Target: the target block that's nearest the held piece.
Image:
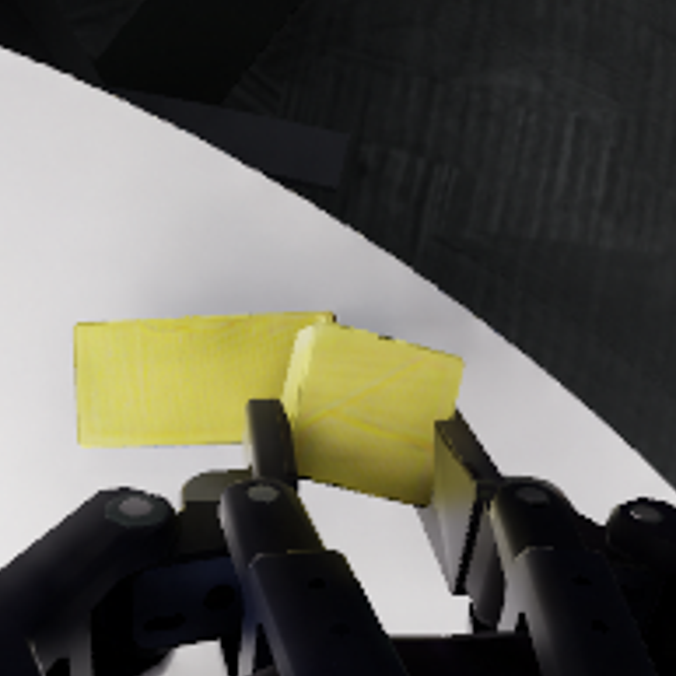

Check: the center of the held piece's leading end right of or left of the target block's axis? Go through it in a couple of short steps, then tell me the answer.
Leading end at (349, 411), target block at (205, 379)
Gap along the axis ≈ 2.7 mm
Pushed straight on, it lands at (348, 411)
Its miss has a component of 143.3 px right
Scale that way ≈ 4.54 px/mm
Offset = 143.3 / 4.54 = 31.6 mm
Final answer: Right
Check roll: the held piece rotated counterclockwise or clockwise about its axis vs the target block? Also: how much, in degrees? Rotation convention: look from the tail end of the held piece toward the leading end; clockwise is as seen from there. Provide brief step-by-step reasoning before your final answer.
Across its leading end, its midline runs from (332, 478) to (365, 345)
Matched to the target block, that would run from (351, 479) to (346, 343)
So it's rolled about 16° clockwise
Final answer: 16 degrees clockwise
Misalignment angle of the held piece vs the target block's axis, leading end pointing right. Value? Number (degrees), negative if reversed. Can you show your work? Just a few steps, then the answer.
Leading end at (349, 411)
20 mm back along its center line: (366, 414)
If it were straight, that would be at (357, 412)
The difference has a component of 9.3 px right
At about 5.1 px/mm, that's 9.3 / 5.1 = 1.8 mm
Its tail end leans asin(1.8 / 20) = 5° that way, so its leading end points left
Final answer: -5
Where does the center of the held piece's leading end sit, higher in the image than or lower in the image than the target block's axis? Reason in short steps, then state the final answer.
Leading end at (349, 411), target block at (205, 379)
Gap along the axis ≈ 2.7 mm
Pushed straight on, it lands at (348, 411)
Its miss has a component of 32.3 px down in the image
Scale that way ≈ 4.55 px/mm
Offset = 32.3 / 4.55 = 7.1 mm
Final answer: Lower
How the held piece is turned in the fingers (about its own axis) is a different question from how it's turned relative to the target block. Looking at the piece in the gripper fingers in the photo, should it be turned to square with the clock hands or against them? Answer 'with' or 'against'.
against
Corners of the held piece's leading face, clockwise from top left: (298, 328), (430, 362), (397, 493), (264, 461)
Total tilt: 5 degrees
